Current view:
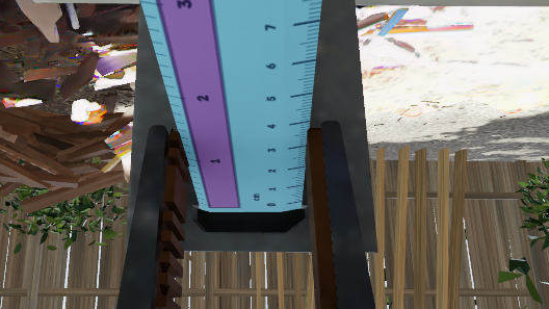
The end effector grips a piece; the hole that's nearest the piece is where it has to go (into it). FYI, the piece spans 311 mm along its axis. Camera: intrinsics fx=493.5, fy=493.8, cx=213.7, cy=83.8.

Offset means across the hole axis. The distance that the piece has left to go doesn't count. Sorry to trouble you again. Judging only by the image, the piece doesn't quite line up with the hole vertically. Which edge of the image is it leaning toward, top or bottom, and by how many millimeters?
Top, 2.5 mm
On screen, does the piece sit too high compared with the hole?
Yes
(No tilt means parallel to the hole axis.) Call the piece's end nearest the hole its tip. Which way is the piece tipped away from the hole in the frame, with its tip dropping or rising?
dropping
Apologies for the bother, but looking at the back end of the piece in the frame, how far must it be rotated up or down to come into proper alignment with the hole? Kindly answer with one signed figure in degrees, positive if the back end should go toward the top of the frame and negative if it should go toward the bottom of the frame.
-20°
